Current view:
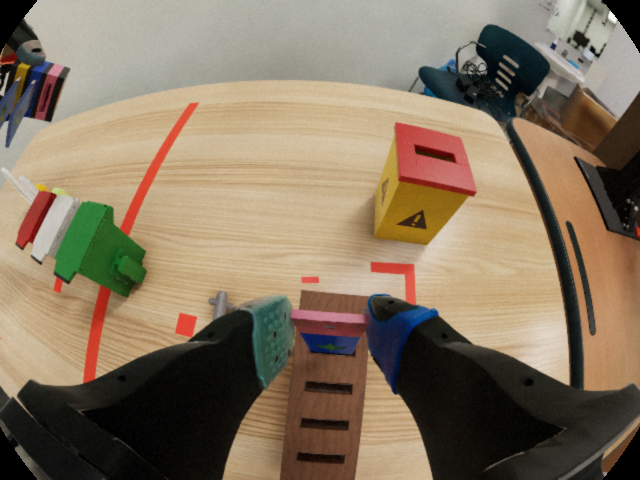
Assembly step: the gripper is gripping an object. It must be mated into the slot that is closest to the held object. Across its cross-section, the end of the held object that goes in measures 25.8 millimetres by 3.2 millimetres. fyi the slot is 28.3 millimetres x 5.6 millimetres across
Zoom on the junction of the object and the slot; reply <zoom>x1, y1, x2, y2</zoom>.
<zoom>270, 280, 380, 390</zoom>
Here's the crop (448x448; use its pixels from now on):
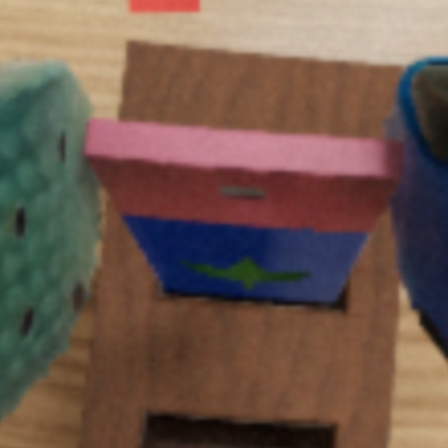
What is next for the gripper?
Tilt the object's back end 4 degrees to the right and 7 degrees toward the bottom of the picture, pivoting on its leading end. Then slide it straight in.
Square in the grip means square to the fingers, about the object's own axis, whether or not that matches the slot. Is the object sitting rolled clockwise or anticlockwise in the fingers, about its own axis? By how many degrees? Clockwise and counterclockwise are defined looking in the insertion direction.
6 degrees clockwise
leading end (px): [250, 287]
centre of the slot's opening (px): [251, 285]
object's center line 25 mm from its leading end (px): [248, 258]
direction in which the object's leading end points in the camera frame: [0.05, 0.55, 0.83]
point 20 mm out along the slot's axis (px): [262, 281]
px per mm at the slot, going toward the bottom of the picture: 6.4
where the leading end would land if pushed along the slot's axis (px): [249, 287]
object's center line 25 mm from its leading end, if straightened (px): [264, 281]
